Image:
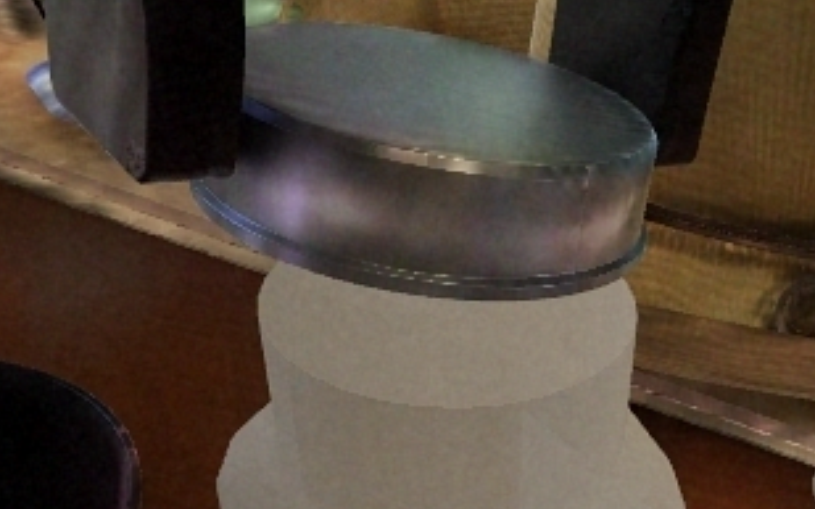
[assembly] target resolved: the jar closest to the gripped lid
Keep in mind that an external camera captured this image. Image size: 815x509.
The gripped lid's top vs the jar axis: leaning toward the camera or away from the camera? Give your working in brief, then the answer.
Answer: If it were straight, the gripped lid would be seen about 63° from end-on
It's seen about 69° from end-on
Its top leans 69 - 63 = 6° away from the camera, so its bottom points toward the camera
So: away

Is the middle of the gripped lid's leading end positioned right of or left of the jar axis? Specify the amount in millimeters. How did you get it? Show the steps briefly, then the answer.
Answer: Bottom at (432, 205), jar at (455, 298)
Gap along the axis ≈ 8.3 mm
Pushed straight on, it lands at (435, 277)
Its miss has a component of 19.0 px left
Scale that way ≈ 9.92 px/mm
Offset = 19.0 / 9.92 = 1.9 mm
So: left, 1.9 mm

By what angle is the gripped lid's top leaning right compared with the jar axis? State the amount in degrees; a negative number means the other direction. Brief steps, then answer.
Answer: Bottom at (432, 205)
10 mm back along its center line: (439, 107)
If it were straight, that would be at (427, 109)
The difference has a component of 12.4 px right
At about 10.89 px/mm, that's 12.4 / 10.89 = 1.1 mm
Its top leans asin(1.1 / 10) = 6° that way, so its bottom points left
So: +6

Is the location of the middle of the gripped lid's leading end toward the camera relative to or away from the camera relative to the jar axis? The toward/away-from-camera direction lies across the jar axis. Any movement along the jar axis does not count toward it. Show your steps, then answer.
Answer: Bottom at (432, 205), jar at (455, 298)
Gap along the axis ≈ 8.3 mm
Pushed straight on, it lands at (435, 277)
Its miss has a component of 20.9 px away from the camera
Scale that way ≈ 4.92 px/mm
Offset = 20.9 / 4.92 = 4.2 mm
So: away
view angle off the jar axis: 59°
